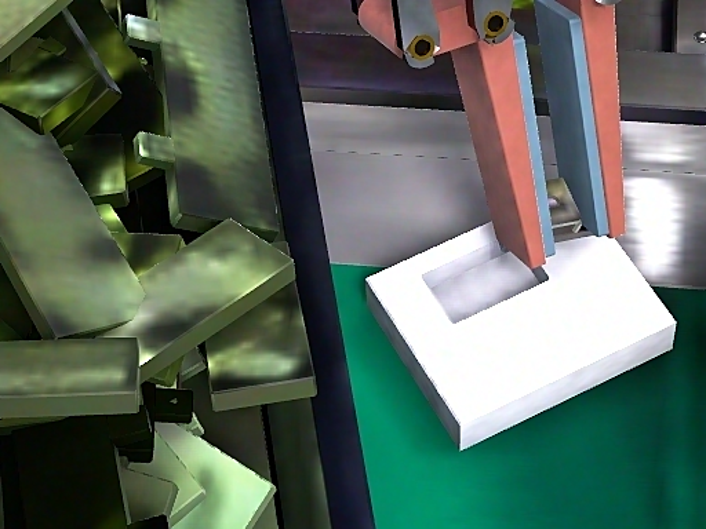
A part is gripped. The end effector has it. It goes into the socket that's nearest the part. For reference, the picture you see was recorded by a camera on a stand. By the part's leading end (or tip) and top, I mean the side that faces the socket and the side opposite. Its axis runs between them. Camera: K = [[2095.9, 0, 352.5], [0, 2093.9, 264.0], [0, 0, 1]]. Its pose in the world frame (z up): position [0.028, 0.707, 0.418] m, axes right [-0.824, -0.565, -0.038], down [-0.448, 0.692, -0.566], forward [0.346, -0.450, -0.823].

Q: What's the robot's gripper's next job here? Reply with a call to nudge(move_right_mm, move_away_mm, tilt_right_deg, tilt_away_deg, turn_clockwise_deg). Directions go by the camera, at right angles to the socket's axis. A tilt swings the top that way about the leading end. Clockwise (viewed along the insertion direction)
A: nudge(-14.1, -15.2, -11, 13, -13)
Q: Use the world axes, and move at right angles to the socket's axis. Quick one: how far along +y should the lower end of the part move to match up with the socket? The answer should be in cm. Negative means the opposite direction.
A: 2.02
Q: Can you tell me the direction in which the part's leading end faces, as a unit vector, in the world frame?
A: [0.27, -0.10, -0.96]
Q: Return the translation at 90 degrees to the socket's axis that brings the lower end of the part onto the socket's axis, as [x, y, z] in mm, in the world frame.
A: [4.7, 20.2, 0.0]
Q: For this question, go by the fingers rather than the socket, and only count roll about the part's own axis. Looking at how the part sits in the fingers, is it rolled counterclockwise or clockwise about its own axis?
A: clockwise
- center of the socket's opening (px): (485, 277)
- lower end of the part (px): (542, 216)
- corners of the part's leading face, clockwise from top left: (485, 198), (583, 180), (599, 234), (501, 253)
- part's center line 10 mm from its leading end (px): (551, 201)
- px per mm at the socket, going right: 3.9
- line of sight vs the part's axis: 26°
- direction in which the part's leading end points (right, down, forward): [-0.13, 0.35, 0.93]
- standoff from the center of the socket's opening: 0.67 cm
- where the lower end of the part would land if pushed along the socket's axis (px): (541, 231)
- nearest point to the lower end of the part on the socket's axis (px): (485, 262)
